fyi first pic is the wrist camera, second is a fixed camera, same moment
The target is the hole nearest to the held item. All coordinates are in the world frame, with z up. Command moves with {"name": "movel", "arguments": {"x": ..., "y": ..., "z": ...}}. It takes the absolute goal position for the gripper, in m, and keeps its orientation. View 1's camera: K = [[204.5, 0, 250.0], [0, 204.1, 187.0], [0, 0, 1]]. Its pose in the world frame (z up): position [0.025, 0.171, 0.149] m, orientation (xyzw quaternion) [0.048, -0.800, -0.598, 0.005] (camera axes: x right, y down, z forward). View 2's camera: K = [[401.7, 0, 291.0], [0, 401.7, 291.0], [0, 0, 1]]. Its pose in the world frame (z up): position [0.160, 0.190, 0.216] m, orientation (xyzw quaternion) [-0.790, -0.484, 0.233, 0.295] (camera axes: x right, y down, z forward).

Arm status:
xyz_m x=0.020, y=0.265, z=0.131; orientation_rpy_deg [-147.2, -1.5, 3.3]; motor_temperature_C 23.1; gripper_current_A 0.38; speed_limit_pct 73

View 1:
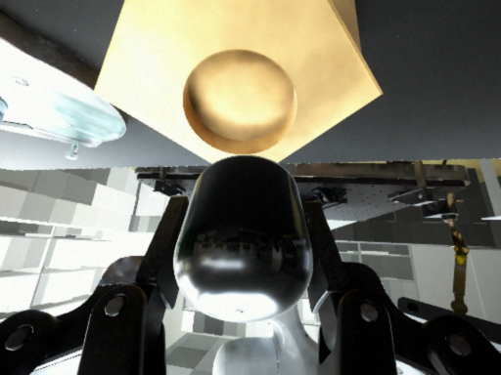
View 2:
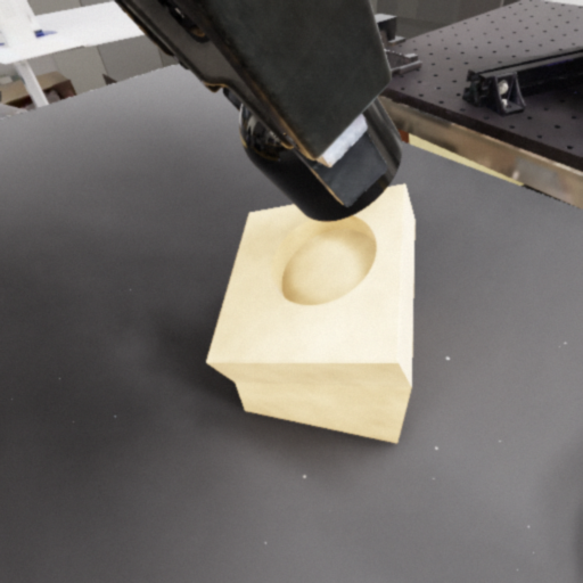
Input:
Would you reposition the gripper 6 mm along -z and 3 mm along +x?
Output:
{"name": "movel", "arguments": {"x": 0.023, "y": 0.265, "z": 0.125}}

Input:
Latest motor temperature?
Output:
23.1 C

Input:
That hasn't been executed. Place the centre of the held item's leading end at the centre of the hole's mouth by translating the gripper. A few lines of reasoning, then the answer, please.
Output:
Now at x=0.020, y=0.265, z=0.131
Move by x=0.006, y=-0.016, z=-0.039
x: 0.020 + 0.006 = 0.026
y: 0.265 - 0.016 = 0.249
z: 0.131 - 0.039 = 0.092
Answer: {"name": "movel", "arguments": {"x": 0.026, "y": 0.249, "z": 0.092}}
